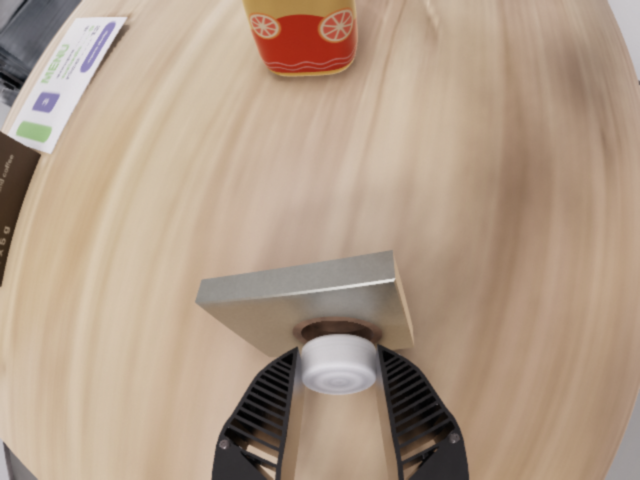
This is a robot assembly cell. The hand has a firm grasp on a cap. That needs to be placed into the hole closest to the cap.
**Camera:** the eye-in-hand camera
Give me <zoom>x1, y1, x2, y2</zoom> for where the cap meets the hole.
<zoom>270, 280, 400, 410</zoom>
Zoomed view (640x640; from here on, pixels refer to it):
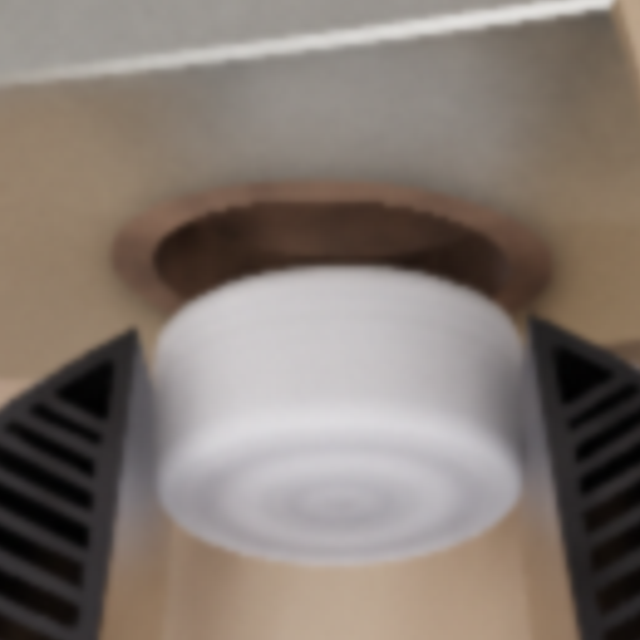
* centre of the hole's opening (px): (331, 273)
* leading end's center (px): (338, 361)
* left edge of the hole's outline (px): (153, 265)
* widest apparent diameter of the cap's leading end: 364 px
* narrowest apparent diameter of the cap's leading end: 178 px
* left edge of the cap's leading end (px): (155, 359)
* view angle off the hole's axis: 68.1°
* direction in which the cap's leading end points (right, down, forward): [0.02, -0.64, 0.77]
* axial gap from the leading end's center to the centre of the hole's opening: 0.9 cm
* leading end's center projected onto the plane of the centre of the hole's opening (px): (342, 262)
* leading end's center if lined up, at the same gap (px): (327, 370)
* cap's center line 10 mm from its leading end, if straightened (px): (333, 472)

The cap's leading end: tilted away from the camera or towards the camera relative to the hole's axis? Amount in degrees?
away, 10.8°

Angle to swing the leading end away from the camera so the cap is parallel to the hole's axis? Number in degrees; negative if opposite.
-10.8

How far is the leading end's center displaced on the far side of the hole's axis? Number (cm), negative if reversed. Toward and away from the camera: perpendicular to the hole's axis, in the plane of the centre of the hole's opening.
-0.3

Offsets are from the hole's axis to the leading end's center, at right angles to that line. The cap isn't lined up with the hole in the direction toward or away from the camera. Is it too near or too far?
Too near

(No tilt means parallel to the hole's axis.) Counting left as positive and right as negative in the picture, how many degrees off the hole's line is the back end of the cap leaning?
-2.6°

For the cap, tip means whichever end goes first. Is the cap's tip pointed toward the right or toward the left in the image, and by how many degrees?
Toward the left, 2.6°
